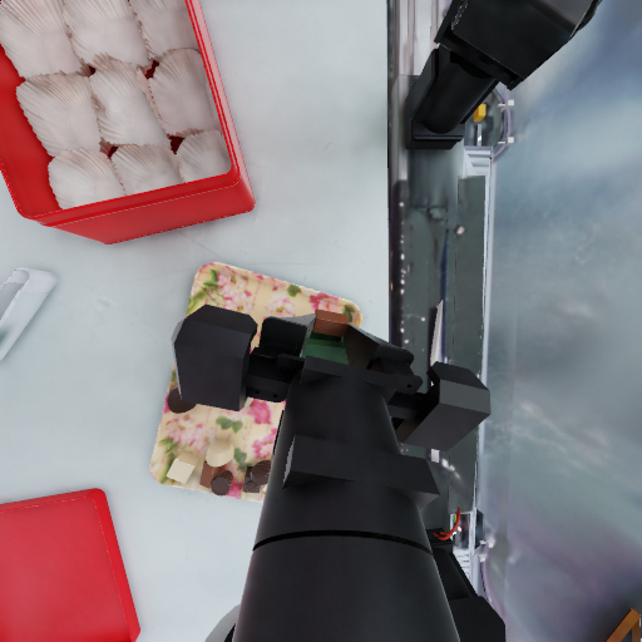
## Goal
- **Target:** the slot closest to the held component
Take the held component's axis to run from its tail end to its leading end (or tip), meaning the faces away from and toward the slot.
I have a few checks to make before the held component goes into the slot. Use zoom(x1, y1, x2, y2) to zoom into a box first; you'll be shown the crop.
zoom(260, 260, 390, 390)
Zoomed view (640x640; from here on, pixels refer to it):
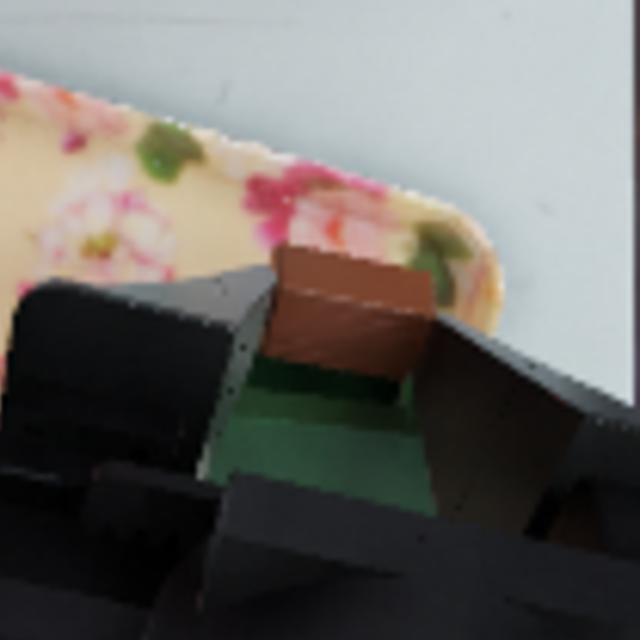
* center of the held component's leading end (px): (330, 352)
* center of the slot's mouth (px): (326, 377)
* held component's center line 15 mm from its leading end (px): (350, 299)
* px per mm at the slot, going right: 4.5
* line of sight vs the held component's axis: 52.4°
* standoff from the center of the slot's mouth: 6.9 mm
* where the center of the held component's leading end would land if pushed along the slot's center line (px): (325, 378)
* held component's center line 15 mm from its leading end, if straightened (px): (341, 291)

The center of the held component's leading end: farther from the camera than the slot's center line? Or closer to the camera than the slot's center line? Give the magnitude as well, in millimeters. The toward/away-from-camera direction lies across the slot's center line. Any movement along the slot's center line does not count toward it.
Can't tell exactly from this view: somewhere between 9.0 mm closer and 3.0 mm farther. I'd look again from closer, or from another side.

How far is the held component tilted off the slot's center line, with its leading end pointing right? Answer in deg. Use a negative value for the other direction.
-8.5

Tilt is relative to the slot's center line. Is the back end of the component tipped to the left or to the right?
right

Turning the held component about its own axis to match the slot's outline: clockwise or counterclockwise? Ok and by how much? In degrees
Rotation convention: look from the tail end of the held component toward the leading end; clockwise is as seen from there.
3.7° clockwise

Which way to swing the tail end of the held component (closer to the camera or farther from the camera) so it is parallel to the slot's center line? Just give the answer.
farther

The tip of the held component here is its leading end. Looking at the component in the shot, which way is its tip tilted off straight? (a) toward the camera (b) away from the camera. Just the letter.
b
